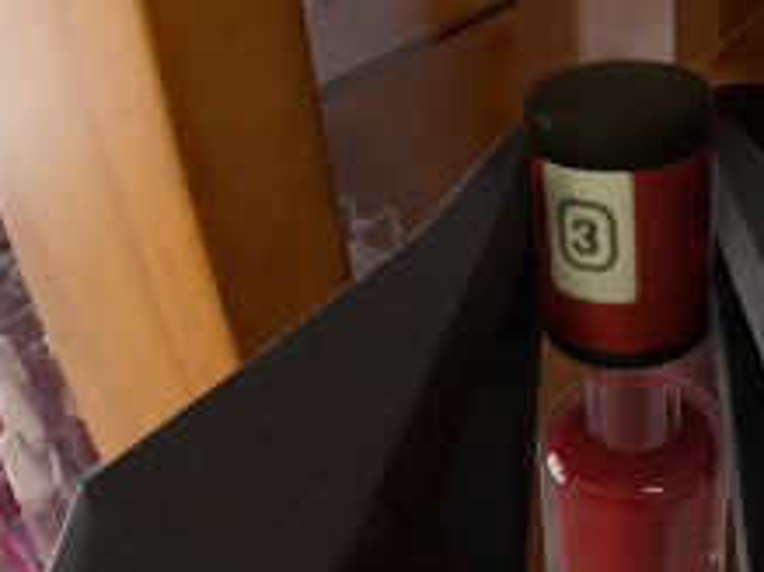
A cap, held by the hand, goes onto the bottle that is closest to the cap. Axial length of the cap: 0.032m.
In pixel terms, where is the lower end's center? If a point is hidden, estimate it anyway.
[627, 319]
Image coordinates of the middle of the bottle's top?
[633, 360]
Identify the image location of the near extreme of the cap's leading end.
[628, 370]
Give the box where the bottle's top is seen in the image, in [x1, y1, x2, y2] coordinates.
[585, 330, 681, 393]
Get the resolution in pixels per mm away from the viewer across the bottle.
4.8
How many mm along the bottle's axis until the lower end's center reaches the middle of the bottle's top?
8.7 mm
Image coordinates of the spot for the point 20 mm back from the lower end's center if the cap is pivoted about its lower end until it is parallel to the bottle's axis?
[625, 187]
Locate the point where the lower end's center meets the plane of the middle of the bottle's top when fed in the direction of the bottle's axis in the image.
[628, 369]
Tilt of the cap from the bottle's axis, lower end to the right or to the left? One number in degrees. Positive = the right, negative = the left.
1
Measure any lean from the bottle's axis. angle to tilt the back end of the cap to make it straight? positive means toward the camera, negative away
+5°
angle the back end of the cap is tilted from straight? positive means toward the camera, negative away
-5°
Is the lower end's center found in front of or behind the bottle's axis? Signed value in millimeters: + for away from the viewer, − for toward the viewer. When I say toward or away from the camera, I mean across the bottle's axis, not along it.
-1.8
